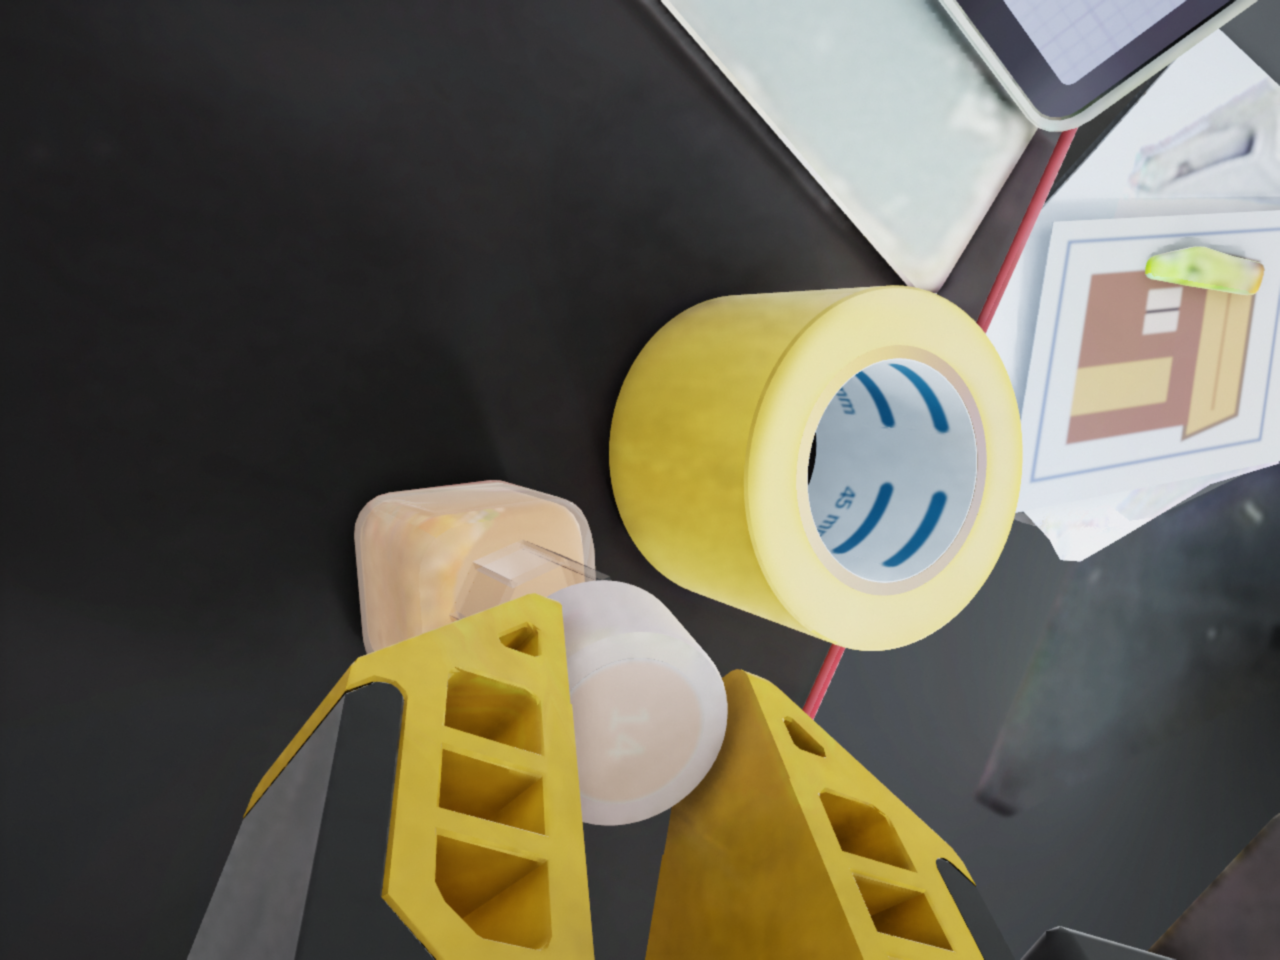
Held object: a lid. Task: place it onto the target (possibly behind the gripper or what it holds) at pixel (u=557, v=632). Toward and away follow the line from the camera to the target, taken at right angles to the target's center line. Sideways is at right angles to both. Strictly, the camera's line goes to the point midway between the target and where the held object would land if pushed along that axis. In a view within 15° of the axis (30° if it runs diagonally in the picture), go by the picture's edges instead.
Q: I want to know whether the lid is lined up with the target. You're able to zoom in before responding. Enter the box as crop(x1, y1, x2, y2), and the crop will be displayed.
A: crop(420, 460, 800, 840)
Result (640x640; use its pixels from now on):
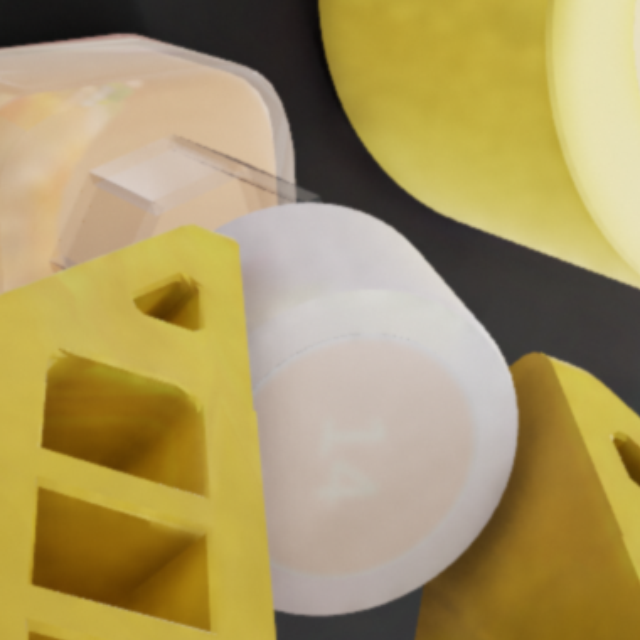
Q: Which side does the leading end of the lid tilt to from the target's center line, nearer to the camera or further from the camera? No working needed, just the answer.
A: further
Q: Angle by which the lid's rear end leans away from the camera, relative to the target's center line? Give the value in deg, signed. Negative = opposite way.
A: -6
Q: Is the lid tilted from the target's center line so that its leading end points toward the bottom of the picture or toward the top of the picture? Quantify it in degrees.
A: up, 14°
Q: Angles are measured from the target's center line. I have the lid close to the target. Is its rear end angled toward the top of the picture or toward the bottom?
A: Bottom
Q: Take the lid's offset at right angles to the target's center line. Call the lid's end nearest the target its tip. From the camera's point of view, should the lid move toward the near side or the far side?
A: Toward the near side.
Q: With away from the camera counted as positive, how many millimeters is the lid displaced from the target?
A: 4.5 mm
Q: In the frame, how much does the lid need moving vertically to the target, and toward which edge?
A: 2.4 mm, toward the top edge
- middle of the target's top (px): (231, 291)
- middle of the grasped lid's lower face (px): (290, 356)
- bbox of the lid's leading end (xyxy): [128, 201, 445, 504]
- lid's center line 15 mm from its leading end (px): (339, 437)
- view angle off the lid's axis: 30°
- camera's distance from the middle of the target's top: 16.1 cm
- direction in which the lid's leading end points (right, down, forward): [-0.30, -0.26, 0.92]
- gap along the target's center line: 6.5 mm
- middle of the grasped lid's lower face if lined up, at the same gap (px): (265, 309)
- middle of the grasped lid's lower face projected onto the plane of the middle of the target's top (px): (256, 336)
